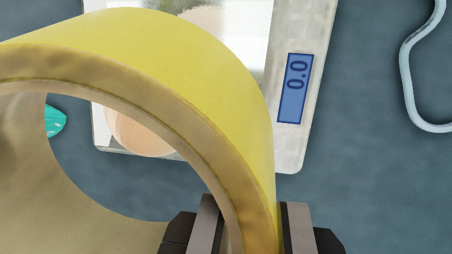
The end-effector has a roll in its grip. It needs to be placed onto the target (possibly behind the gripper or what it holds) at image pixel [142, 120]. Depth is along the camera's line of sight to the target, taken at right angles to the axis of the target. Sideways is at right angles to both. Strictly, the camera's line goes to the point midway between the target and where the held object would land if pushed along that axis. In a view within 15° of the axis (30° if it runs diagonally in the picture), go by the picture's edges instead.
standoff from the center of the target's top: 8.5 mm
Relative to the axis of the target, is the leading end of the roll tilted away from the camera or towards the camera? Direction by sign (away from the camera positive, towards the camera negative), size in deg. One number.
+1
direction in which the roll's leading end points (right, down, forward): [0.19, -0.38, 0.90]
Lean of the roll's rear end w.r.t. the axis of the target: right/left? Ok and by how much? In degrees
left, 1 degree
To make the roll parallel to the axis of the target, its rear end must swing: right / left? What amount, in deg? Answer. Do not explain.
right, 1 degree
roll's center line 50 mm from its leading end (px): (76, 233)
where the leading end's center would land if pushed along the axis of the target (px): (146, 129)
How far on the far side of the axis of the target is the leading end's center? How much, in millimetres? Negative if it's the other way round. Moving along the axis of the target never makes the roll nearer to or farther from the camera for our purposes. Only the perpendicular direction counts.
+2.7
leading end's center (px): (139, 139)
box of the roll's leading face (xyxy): [21, 7, 273, 240]
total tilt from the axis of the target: 1 degree
